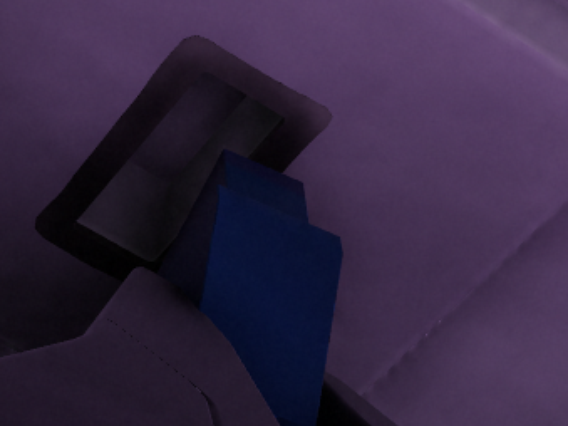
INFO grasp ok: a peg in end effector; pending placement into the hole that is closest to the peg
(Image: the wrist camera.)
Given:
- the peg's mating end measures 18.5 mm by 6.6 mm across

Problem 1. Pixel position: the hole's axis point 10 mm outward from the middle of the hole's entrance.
(157, 262)
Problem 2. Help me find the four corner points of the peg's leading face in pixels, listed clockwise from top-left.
(223, 148), (304, 182), (195, 377), (117, 346)
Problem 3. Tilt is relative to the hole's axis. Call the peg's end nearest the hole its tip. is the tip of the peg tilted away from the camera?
yes
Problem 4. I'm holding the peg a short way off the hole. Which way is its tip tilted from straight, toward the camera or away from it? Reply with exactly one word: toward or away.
away
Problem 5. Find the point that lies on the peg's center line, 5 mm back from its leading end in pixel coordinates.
(211, 299)
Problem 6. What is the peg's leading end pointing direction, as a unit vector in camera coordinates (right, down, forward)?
[-0.09, -0.44, 0.89]
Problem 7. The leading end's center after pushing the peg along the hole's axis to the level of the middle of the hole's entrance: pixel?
(218, 218)
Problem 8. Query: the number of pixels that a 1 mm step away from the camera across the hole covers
10.1
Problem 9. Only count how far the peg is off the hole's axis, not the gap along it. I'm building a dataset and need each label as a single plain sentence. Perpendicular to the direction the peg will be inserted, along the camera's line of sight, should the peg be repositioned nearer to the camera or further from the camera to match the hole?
It should be repositioned nearer to the camera.
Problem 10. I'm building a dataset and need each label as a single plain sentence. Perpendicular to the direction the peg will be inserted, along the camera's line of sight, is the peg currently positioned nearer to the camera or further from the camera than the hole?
It is positioned further from the camera.
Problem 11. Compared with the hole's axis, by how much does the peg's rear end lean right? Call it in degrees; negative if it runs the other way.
+6
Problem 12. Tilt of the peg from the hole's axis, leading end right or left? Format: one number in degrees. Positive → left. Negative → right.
+6
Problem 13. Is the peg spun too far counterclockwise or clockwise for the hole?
Counterclockwise
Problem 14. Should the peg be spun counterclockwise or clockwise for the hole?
Clockwise
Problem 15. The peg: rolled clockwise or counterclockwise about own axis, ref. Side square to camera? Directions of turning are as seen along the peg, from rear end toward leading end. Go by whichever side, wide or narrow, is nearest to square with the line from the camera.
clockwise
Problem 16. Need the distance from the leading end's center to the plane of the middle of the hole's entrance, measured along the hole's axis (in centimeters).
0.6 cm
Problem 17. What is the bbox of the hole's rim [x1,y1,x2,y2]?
[68, 68, 289, 272]
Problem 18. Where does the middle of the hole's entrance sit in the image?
(176, 174)
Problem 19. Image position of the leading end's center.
(209, 265)
